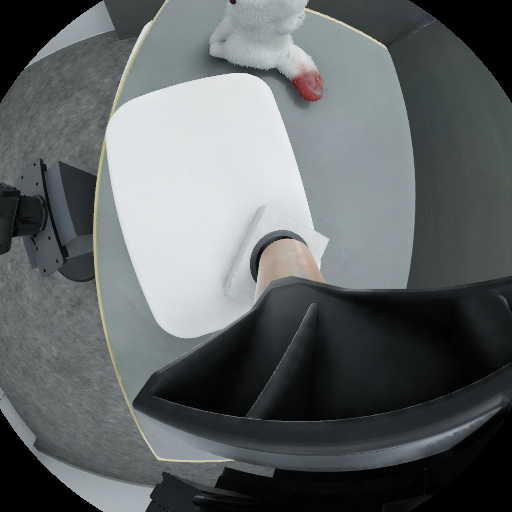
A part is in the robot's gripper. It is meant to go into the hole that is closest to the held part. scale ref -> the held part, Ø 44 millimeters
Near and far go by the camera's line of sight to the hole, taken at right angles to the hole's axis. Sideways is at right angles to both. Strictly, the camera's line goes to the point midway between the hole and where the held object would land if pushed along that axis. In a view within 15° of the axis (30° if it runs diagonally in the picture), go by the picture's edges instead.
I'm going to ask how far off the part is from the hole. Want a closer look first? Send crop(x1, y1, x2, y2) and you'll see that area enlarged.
crop(200, 200, 310, 310)
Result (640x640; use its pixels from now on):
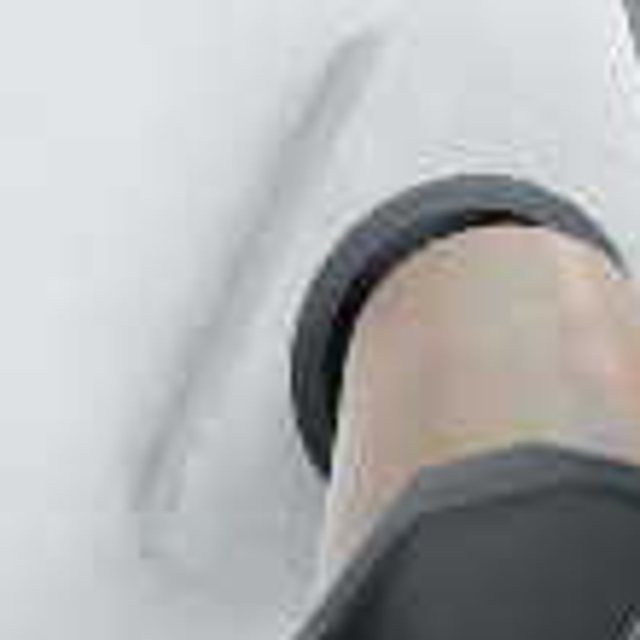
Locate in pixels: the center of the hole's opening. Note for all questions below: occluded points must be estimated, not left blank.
(477, 365)
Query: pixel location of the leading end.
(505, 376)
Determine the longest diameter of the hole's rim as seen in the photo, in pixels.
312
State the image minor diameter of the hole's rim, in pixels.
286
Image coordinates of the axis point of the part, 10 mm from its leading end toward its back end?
(510, 408)
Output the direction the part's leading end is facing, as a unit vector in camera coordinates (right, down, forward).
[0.07, -0.38, 0.92]
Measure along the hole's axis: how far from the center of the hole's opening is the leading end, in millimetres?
10.5 mm
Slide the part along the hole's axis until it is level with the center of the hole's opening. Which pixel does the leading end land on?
(479, 362)
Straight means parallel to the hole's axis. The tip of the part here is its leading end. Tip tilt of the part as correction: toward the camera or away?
As correction, the tip should be tilted 8° toward the camera.
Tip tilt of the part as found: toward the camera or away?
As found, the tip is tilted 8° away from the camera.
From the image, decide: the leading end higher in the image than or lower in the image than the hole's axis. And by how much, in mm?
0.5 mm higher
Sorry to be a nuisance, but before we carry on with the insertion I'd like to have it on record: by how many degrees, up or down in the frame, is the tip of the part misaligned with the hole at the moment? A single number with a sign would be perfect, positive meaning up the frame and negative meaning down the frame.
+20°
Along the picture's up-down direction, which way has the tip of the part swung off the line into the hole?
Upward
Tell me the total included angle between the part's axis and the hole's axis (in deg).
22
